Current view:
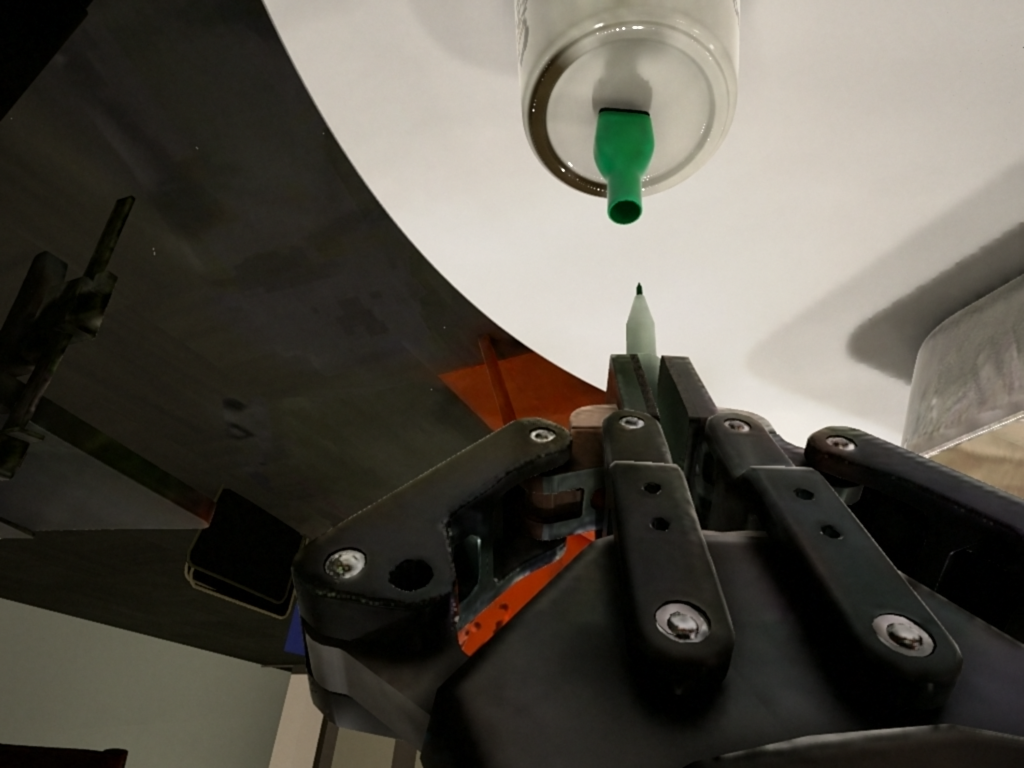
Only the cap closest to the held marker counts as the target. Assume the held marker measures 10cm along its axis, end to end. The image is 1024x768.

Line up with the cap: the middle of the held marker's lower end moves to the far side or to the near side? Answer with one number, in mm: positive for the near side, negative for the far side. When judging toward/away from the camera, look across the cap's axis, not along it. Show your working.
Leading end at (639, 281), cap at (624, 212)
Gap along the axis ≈ 24.1 mm
Pushed straight in, it lands at (636, 224)
Its miss has a component of 13.0 px to the far side
Scale that way ≈ 2.44 px/mm
Offset = 13.0 / 2.44 = 5.3 mm
Answer: 5.3

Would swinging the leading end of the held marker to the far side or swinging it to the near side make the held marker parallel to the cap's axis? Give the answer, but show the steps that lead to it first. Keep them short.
If it were straight, the held marker would be seen about 48° from end-on
It's seen about 62° from end-on
Its tail end leans 62 - 48 = 14° to the far side, so its leading end points to the near side
Answer: Far side

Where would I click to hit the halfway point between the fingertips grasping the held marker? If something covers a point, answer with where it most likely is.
(644, 388)

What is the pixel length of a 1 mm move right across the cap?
3.3

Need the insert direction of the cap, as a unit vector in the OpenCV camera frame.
[0.08, -0.84, 0.54]

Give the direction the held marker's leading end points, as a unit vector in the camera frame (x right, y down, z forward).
[0.03, -0.95, 0.32]

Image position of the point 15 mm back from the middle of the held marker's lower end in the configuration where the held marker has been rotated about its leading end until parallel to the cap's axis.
(640, 321)

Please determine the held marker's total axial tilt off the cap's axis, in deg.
14
